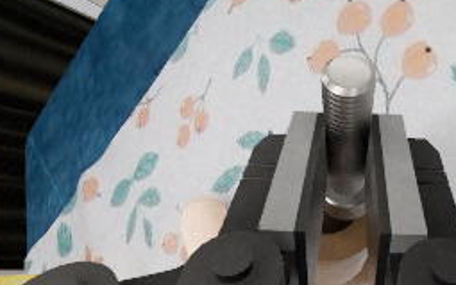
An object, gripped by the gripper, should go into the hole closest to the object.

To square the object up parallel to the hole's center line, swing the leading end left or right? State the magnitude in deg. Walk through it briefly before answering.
Leading end at (345, 195)
30 mm back along its center line: (347, 135)
If it were straight, that would be at (359, 134)
The difference has a component of 12.3 px left
At about 4.6 px/mm, that's 12.3 / 4.6 = 2.7 mm
Its tail end leans asin(2.7 / 30) = 5° that way, so its leading end points right
Final answer: Left, 5 deg

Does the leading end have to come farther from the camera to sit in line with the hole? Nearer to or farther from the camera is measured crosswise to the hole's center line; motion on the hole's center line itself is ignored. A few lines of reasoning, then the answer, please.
Leading end at (345, 195), hole at (325, 200)
Gap along the axis ≈ 2.1 mm
Pushed straight in, it lands at (345, 198)
Its miss has a component of 5.0 px farther from the camera
Scale that way ≈ 3.13 px/mm
Offset = 5.0 / 3.13 = 1.6 mm
Final answer: No
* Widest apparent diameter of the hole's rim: 72 px
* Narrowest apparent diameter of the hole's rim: 65 px
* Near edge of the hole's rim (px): (318, 233)
